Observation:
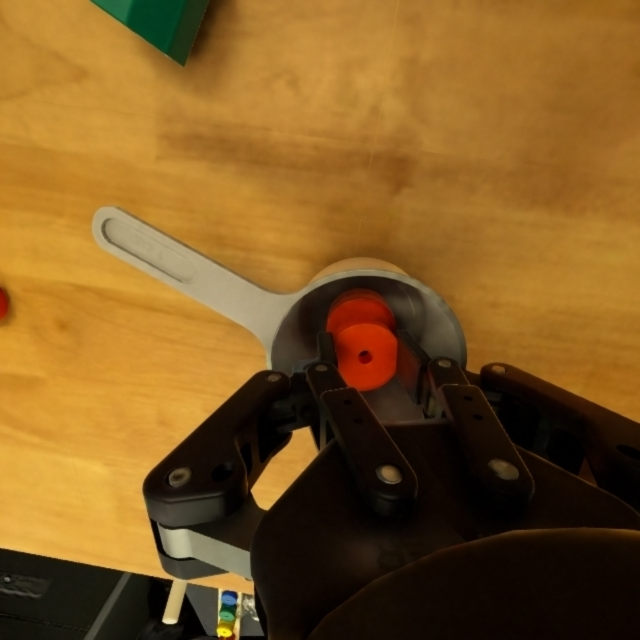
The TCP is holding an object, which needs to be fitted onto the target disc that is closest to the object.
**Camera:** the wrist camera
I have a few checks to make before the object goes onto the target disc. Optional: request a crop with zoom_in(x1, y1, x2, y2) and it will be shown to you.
zoom_in(280, 250, 460, 430)
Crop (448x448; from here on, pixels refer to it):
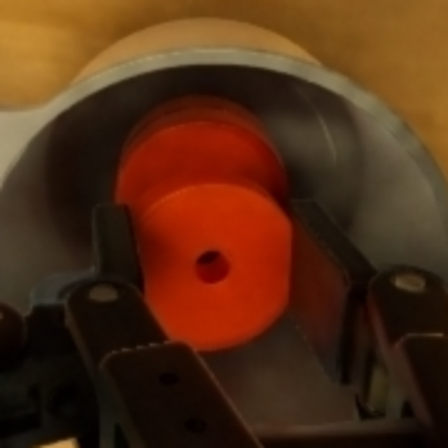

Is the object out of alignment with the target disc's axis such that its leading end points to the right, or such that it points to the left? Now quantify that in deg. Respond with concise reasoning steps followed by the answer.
Leading end at (202, 250)
10 mm back along its center line: (210, 269)
If it were straight, that would be at (203, 273)
The difference has a component of 7.5 px to the right
At about 4.96 px/mm, that's 7.5 / 4.96 = 1.5 mm
Its rear end leans asin(1.5 / 10) = 9° that way, so its leading end points to the left
So: left, 9 degrees

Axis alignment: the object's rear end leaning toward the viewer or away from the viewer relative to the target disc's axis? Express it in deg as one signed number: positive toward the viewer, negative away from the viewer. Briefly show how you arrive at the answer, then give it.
Leading end at (202, 250)
10 mm back along its center line: (210, 269)
If it were straight, that would be at (203, 273)
The difference has a component of 2.9 px toward the viewer
At about 4.34 px/mm, that's 2.9 / 4.34 = 0.7 mm
Its rear end leans asin(0.7 / 10) = 4° that way, so its leading end points away from the viewer
So: 4

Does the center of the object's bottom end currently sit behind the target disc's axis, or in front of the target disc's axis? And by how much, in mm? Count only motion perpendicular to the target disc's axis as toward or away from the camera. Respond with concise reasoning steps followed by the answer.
Leading end at (202, 250), target disc at (201, 203)
Gap along the axis ≈ 4.5 mm
Pushed straight on, it lands at (201, 241)
Its miss has a component of 38.2 px away from the viewer
Scale that way ≈ 4.15 px/mm
Offset = 38.2 / 4.15 = 9.2 mm
So: behind, 9.2 mm
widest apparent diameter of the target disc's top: 175 px
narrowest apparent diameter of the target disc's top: 159 px
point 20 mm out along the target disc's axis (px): (204, 245)
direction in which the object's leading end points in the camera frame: [-0.05, -0.30, 0.95]
